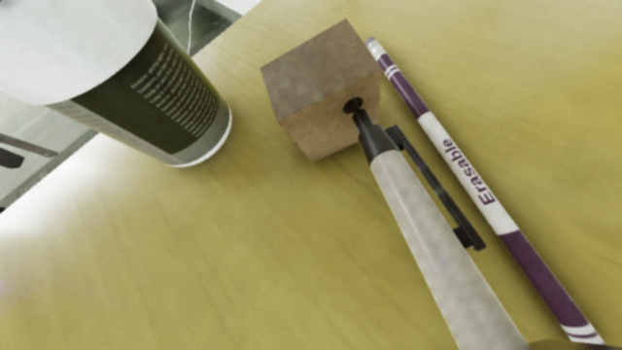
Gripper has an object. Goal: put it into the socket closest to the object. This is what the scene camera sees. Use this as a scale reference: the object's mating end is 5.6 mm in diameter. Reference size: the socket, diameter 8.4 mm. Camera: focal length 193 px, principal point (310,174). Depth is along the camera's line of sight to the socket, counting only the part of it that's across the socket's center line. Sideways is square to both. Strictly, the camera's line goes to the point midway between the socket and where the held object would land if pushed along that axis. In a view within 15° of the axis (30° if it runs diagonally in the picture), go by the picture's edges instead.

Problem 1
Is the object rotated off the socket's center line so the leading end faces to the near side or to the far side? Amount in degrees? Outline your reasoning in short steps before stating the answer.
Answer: If it were straight, the object would be seen about 57° from end-on
It's seen about 41° from end-on
Its tail end leans 57 - 41 = 16° to the near side, so its leading end points to the far side
=> far side, 16 deg

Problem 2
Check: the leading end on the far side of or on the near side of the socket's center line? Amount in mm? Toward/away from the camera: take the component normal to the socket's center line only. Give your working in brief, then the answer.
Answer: Leading end at (358,114), socket at (352,106)
Gap along the axis ≈ 6.0 mm
Pushed straight in, it lands at (352,102)
Its miss has a component of 2.8 px to the near side
Scale that way ≈ 1.56 px/mm
Offset = 2.8 / 1.56 = 1.8 mm
=> near side, 1.8 mm
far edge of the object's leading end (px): (361,119)
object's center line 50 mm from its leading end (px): (437,251)
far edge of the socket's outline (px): (355,111)
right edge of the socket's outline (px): (362,99)
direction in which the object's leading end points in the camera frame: [-0.18, -0.77, 0.61]
